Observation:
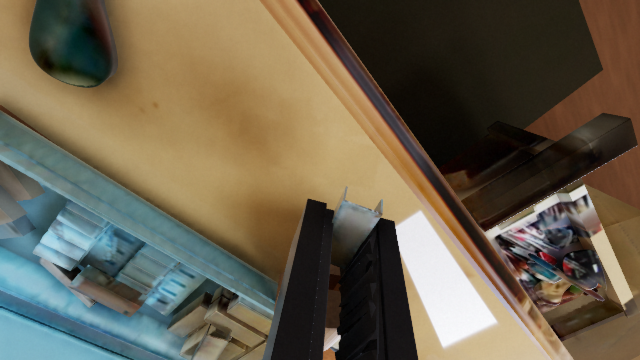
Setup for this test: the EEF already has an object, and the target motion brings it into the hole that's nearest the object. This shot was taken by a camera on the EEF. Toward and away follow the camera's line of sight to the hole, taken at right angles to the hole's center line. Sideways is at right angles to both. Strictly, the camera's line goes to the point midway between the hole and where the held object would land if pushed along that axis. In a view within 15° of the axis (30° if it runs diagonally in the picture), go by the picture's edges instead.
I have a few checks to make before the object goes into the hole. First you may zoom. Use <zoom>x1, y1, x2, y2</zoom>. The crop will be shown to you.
<zoom>250, 160, 420, 330</zoom>
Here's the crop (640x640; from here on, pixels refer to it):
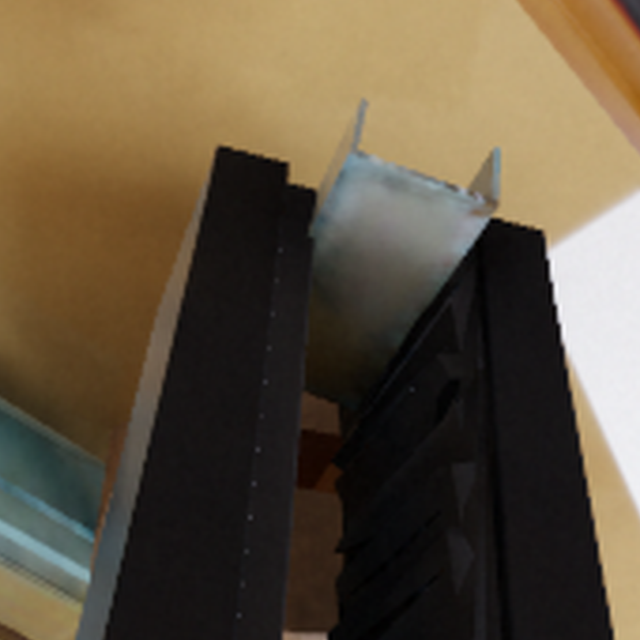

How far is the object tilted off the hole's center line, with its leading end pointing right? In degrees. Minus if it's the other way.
-1

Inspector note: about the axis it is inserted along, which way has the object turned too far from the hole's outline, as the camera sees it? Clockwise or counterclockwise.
clockwise

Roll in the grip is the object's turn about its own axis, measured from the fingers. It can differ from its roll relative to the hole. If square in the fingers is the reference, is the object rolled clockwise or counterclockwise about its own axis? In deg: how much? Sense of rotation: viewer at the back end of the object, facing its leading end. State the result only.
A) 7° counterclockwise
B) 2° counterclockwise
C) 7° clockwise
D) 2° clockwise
C

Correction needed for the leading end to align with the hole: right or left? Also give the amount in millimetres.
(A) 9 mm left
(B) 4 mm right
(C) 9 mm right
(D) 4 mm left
B

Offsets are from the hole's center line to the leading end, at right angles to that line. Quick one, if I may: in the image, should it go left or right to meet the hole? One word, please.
right

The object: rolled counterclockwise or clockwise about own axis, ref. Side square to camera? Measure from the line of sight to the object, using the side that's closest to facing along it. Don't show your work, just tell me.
Counterclockwise
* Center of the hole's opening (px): [296, 456]
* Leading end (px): [303, 362]
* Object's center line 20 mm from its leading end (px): [371, 247]
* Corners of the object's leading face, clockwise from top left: [254, 317], [363, 356], [355, 410], [240, 369]
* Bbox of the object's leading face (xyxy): [240, 317, 363, 410]
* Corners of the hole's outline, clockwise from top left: [243, 418], [348, 436], [350, 496], [239, 478]
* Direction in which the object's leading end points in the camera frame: [-0.26, 0.70, 0.66]
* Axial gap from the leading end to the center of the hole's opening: 19 mm
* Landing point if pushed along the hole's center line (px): [257, 446]
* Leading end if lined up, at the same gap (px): [346, 374]
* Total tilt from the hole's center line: 1°
